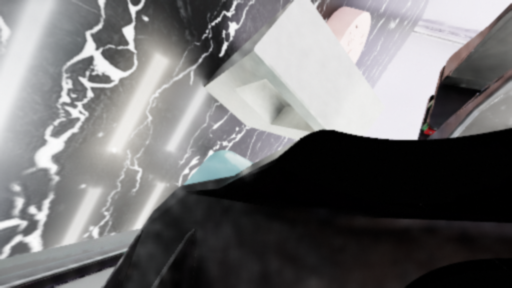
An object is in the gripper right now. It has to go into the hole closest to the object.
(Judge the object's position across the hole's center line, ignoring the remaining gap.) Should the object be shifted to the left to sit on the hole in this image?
Yes

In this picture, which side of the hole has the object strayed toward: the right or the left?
It has strayed toward the right.

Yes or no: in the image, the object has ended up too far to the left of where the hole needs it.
No

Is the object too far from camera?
No

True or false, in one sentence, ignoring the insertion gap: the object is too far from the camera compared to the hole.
False, it is not too far from the camera.

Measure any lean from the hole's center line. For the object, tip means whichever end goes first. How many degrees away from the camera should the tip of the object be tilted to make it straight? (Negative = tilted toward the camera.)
-5°

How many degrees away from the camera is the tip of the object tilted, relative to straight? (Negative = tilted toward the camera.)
5°
